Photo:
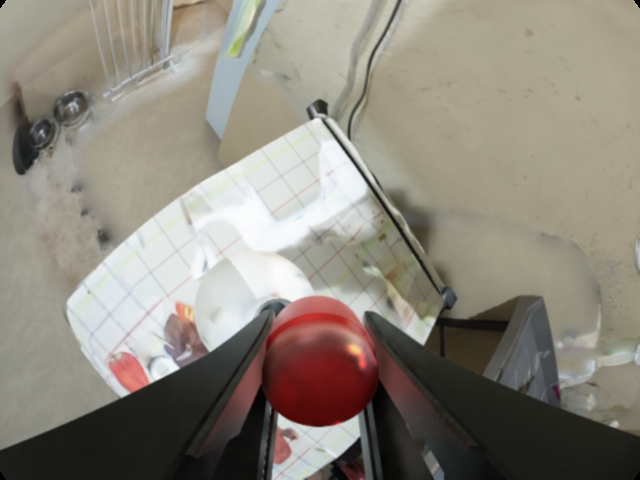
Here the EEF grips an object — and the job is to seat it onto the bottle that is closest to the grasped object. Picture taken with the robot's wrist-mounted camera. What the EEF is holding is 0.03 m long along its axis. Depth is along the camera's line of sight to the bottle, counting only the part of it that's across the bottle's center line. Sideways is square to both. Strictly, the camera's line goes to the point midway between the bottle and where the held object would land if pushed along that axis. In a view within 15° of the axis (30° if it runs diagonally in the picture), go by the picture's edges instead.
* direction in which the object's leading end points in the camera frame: [-0.04, 0.01, 1.00]
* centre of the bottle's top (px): [278, 324]
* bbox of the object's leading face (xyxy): [271, 294, 361, 377]
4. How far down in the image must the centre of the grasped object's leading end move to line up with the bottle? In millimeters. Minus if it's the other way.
2
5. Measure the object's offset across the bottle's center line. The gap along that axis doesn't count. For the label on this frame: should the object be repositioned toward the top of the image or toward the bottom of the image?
Bottom
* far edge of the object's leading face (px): [353, 358]
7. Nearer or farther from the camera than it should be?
farther
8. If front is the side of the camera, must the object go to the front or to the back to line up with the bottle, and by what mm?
To the front, 3 mm.
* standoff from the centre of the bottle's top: 31 mm
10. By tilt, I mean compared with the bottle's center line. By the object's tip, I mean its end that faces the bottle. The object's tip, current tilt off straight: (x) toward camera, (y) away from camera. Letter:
y
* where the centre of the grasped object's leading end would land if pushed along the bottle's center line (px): [285, 323]
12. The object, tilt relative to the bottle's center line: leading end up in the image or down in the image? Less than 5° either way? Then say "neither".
up
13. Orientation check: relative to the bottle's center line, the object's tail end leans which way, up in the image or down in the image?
down
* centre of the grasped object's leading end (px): [316, 338]
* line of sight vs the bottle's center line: 19°
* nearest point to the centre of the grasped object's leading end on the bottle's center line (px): [307, 340]
